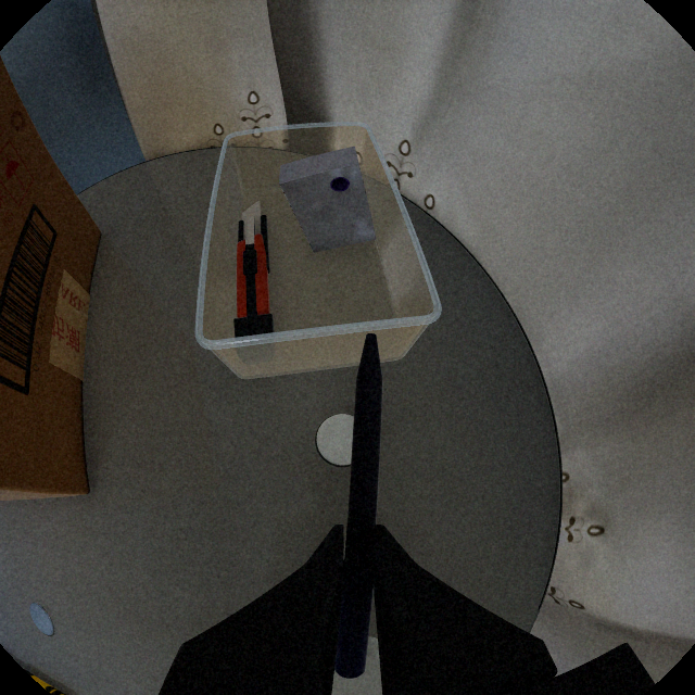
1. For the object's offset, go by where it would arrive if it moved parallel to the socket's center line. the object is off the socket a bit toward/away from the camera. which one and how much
away, 2.5 mm
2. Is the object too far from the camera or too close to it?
Too far from the camera, by 2.5 mm.
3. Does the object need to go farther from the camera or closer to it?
Closer to the camera, by 2.5 mm.
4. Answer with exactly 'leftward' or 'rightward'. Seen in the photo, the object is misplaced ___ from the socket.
rightward
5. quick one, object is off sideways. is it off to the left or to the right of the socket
to the right
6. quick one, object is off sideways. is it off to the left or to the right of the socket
to the right
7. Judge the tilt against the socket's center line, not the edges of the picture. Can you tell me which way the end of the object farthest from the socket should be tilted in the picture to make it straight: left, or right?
Right
